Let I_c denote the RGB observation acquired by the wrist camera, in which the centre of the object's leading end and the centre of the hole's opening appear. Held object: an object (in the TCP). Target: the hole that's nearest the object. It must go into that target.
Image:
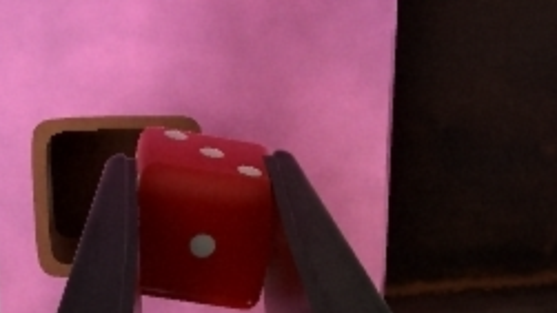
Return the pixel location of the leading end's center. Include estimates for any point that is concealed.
(194, 189)
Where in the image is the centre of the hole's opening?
(119, 197)
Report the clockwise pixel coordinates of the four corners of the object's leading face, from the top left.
(141, 119), (270, 141), (244, 256), (119, 237)
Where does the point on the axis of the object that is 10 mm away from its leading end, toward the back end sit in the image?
(199, 225)
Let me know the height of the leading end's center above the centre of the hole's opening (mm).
10
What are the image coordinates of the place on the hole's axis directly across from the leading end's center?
(119, 227)
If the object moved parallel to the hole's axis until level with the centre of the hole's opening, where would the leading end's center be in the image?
(189, 162)
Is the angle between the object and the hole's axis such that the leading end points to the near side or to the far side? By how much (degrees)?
3° to the near side
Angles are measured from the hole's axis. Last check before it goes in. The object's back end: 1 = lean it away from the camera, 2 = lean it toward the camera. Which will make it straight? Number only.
2
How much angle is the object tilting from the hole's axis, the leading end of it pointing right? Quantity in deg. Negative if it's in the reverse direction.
1
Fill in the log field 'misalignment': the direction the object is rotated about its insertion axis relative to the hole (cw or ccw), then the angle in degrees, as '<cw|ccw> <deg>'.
cw 11
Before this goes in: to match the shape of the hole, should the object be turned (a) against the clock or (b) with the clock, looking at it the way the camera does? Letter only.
a
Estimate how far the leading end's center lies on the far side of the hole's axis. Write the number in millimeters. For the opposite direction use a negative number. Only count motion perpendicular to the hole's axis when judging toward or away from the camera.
-4
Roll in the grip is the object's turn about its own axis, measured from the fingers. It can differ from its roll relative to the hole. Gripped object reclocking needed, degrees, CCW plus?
+12°
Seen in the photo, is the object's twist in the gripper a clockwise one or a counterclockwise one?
It's a clockwise twist.
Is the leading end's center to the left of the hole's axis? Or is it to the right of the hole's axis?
Right
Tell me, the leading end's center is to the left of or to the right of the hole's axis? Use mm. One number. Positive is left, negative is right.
-9
